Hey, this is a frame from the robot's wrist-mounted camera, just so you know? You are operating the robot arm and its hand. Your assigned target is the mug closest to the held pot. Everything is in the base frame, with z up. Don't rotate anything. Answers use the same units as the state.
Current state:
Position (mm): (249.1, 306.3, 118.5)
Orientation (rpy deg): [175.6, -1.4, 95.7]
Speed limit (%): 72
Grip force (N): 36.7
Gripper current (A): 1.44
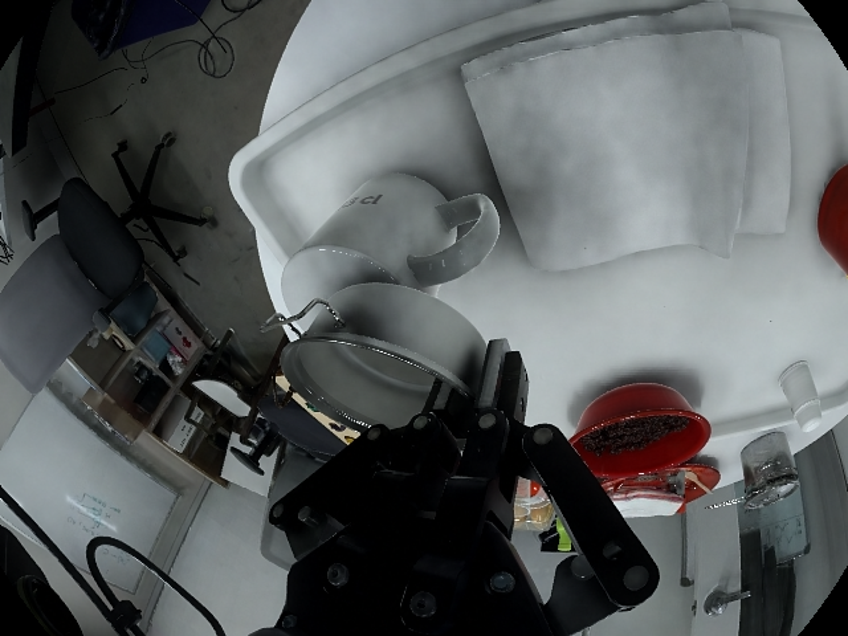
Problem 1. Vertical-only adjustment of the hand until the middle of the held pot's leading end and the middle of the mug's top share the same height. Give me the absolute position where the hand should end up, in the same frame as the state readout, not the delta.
(249.1, 306.3, 114.9)
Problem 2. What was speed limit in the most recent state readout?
72%
